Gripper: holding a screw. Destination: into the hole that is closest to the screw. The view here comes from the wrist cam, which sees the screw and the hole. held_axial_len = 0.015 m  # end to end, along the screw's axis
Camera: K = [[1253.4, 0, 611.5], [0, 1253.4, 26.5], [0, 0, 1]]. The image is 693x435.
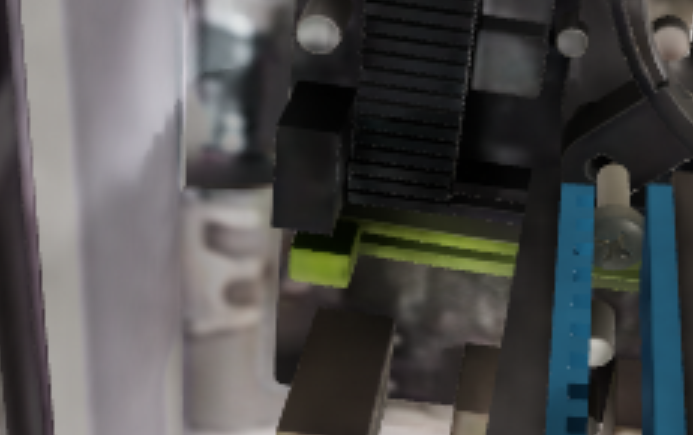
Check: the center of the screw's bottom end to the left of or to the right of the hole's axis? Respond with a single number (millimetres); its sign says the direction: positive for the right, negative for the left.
1.6
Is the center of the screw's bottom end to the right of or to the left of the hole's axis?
right
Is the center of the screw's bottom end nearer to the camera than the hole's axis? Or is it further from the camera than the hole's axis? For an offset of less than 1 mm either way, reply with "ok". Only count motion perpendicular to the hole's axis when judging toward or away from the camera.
nearer
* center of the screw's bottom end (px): (613, 174)
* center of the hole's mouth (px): (601, 169)
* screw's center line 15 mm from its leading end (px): (614, 246)
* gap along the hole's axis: 10.0 mm
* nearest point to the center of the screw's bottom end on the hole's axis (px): (600, 211)
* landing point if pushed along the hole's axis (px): (613, 133)
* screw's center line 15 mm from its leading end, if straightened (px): (612, 245)
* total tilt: 1°
